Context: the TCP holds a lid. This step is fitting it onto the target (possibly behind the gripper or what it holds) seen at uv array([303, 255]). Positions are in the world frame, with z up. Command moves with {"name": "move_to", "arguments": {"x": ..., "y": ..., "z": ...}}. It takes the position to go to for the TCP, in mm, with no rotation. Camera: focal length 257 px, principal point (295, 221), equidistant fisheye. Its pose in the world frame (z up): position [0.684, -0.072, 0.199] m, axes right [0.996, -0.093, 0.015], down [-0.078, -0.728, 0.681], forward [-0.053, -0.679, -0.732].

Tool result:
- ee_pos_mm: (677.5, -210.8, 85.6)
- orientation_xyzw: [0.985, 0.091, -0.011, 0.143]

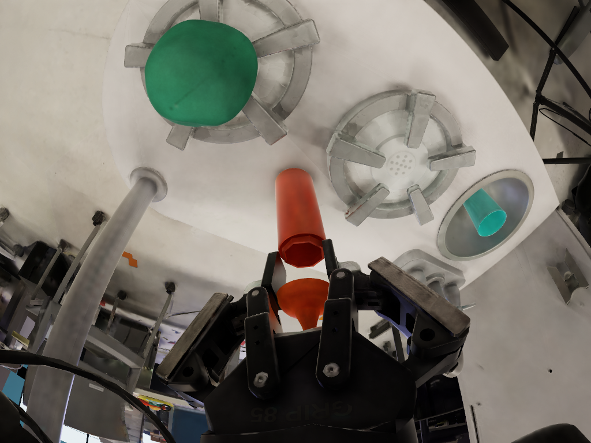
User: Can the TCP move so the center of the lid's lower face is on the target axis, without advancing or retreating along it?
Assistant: {"name": "move_to", "arguments": {"x": 677.4, "y": -210.0, "z": 85.6}}

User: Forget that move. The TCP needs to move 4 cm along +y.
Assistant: {"name": "move_to", "arguments": {"x": 677.5, "y": -170.8, "z": 85.6}}
